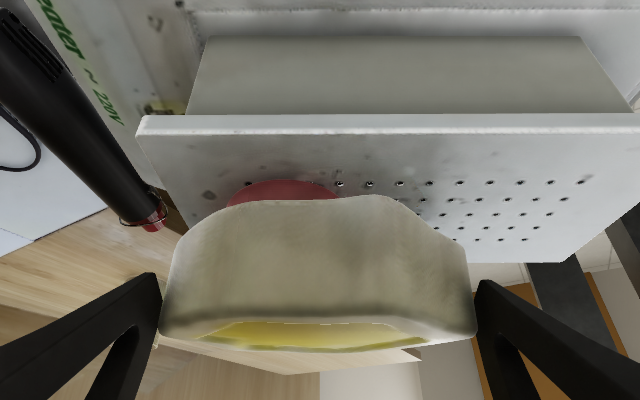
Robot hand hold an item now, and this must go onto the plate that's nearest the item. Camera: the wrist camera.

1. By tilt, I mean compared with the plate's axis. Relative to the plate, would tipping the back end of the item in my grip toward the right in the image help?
Yes
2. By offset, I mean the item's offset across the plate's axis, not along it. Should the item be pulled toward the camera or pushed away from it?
pushed
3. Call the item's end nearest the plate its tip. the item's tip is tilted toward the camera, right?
yes
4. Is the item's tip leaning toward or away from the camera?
It's leaning toward the camera.
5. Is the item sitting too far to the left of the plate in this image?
Yes
